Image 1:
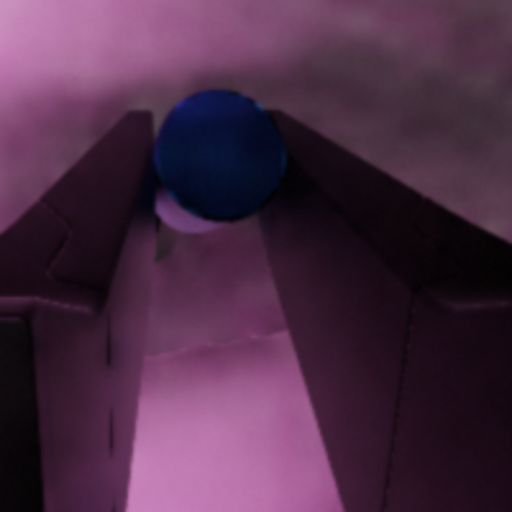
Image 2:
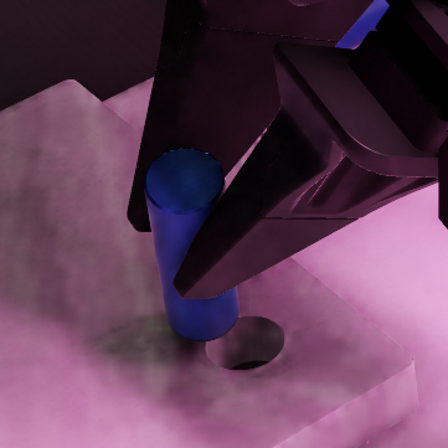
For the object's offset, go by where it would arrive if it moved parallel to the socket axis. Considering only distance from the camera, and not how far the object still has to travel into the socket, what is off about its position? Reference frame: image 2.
It is too far from the camera

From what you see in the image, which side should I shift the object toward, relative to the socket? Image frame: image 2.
The right

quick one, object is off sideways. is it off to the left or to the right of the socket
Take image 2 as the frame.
to the left

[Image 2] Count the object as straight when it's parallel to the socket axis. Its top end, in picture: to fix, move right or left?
left

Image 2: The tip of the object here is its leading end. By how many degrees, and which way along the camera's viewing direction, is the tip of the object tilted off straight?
18° away from the camera

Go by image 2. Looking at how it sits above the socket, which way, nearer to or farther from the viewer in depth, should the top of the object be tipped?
Away from the viewer
